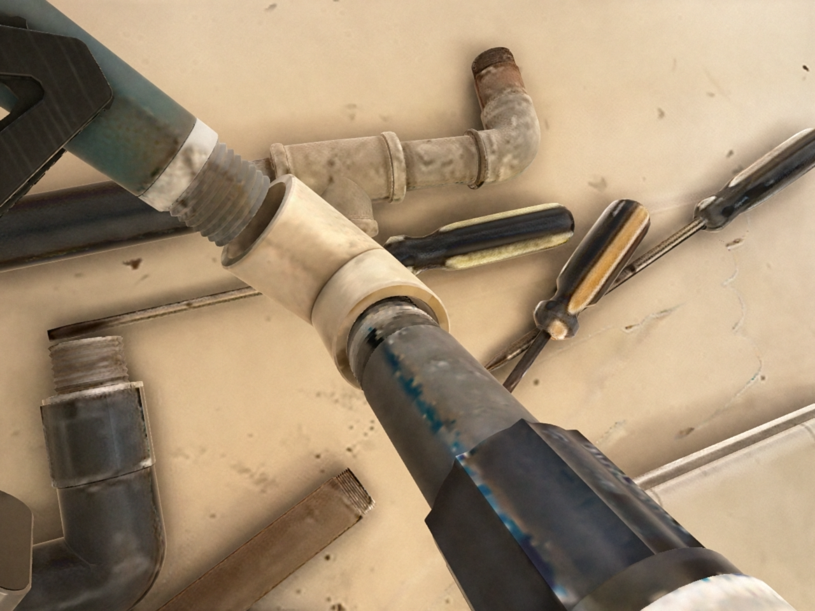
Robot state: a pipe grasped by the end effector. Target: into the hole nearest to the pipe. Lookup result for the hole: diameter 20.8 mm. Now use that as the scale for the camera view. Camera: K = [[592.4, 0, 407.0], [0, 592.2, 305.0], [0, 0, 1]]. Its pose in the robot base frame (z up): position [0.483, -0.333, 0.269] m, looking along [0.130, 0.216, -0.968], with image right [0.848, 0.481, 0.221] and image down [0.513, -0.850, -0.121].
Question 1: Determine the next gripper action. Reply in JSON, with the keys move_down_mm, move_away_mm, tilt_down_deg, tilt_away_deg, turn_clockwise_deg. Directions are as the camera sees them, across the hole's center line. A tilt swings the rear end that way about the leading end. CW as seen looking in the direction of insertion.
{"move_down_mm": -0.2, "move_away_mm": 0.0, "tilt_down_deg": 0, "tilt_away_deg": 1, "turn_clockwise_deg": 0}

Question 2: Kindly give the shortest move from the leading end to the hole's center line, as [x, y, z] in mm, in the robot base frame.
[0.0, 0.2, 0.0]

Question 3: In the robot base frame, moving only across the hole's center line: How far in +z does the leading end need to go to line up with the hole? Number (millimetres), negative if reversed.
0

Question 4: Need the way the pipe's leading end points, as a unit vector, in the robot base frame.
[0.91, 0.01, -0.42]

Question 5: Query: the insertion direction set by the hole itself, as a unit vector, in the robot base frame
[0.91, 0.00, -0.41]

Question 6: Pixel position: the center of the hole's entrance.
[255, 219]

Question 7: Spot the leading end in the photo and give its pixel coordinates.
[243, 211]

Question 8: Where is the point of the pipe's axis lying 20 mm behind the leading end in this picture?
[166, 156]

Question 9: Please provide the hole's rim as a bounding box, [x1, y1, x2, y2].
[227, 183, 284, 256]

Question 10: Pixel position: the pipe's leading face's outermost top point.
[268, 177]

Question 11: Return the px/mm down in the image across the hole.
4.3

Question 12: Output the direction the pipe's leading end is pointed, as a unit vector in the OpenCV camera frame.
[0.68, 0.51, 0.53]

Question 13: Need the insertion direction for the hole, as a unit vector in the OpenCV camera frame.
[0.68, 0.52, 0.52]

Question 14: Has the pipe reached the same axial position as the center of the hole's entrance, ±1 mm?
No

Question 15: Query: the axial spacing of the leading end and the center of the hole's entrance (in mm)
3 mm

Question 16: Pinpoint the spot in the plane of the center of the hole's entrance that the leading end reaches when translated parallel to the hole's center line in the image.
[255, 220]

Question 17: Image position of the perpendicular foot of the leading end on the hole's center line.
[243, 210]
